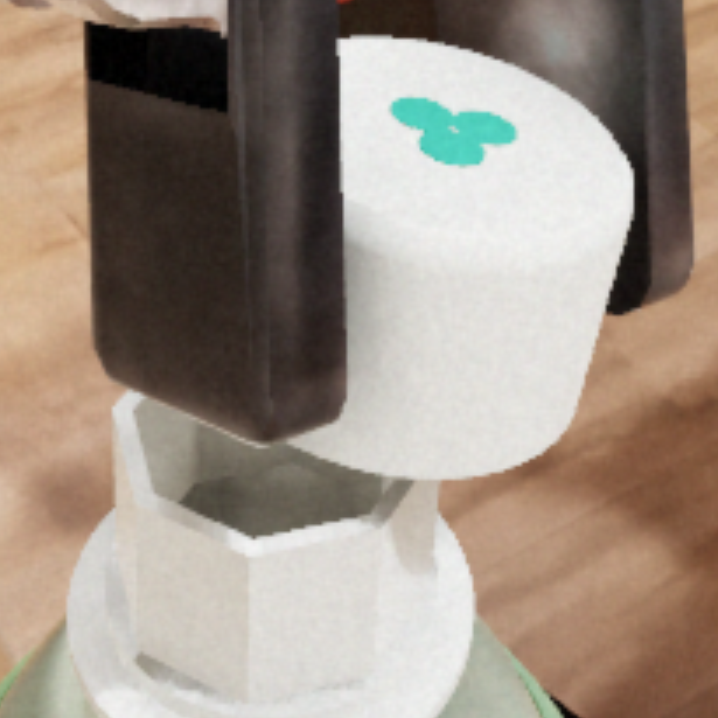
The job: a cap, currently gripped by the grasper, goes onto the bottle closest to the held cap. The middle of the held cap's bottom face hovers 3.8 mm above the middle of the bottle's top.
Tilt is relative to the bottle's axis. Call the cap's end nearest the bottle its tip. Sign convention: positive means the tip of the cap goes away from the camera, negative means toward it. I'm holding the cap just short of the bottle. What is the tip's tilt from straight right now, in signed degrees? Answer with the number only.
-8
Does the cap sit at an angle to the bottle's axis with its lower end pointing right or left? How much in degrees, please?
10° left
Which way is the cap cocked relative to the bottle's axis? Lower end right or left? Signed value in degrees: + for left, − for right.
10
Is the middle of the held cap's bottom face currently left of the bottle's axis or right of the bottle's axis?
Right
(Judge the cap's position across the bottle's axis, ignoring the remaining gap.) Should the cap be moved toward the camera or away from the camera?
toward the camera
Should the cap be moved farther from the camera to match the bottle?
No
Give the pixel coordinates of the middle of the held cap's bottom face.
(386, 344)
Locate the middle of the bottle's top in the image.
(278, 423)
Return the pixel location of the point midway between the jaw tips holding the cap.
(411, 330)
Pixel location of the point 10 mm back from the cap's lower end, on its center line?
(413, 232)
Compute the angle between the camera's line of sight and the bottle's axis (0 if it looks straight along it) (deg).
45
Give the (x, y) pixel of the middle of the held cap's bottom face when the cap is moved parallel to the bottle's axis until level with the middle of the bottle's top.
(384, 382)
